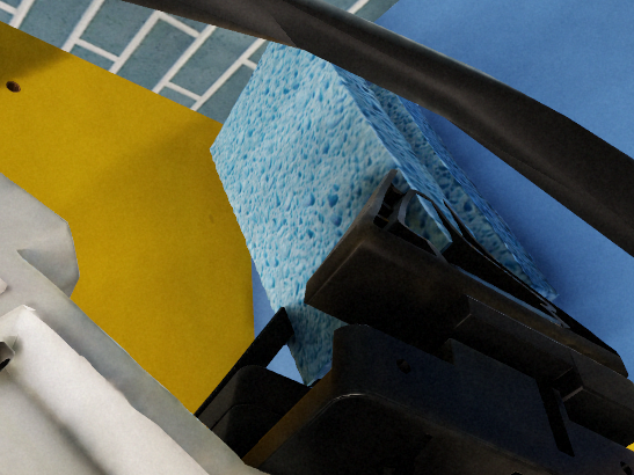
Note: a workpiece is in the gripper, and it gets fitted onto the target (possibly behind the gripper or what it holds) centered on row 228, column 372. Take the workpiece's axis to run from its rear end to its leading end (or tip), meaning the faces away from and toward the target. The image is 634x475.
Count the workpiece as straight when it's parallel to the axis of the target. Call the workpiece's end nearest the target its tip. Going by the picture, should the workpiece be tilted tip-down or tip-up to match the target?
tip-down
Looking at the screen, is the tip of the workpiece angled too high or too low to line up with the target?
Too high
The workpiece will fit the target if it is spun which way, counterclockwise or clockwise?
counterclockwise
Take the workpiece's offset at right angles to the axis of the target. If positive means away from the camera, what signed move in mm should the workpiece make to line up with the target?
-6.3 mm
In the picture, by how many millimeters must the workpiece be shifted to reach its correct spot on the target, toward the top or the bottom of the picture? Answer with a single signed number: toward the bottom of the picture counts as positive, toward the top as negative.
+7.1 mm
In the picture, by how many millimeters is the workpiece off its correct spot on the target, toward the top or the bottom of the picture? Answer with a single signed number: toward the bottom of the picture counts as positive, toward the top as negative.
-7.1 mm
